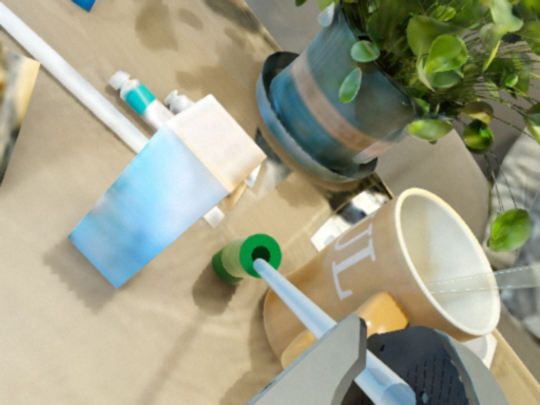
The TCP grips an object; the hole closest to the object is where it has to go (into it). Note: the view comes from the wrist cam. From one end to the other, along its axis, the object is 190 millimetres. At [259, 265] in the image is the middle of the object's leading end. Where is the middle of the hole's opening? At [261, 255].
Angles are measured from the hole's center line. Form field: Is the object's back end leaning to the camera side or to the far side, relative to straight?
The back end leans 10° to the camera side.
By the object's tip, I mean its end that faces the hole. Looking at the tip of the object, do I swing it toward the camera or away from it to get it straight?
Toward
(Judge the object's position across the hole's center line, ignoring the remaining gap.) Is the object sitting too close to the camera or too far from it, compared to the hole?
Too close
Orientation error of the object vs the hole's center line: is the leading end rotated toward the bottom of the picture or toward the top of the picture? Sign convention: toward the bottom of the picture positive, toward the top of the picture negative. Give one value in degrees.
-9
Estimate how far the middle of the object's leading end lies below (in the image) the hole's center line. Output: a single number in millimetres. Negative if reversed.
5.4
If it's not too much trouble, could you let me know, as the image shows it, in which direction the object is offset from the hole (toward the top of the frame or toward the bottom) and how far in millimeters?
Toward the bottom of the frame, 5.4 mm
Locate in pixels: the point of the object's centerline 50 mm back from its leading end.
[275, 280]
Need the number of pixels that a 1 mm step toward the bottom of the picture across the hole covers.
1.7
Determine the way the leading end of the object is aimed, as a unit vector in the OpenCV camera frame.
[-0.17, -0.02, 0.98]
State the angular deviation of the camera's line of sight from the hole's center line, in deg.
18°
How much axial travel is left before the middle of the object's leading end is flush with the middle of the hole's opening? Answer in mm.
4.8 mm
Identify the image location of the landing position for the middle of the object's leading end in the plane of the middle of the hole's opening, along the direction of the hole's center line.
[257, 265]
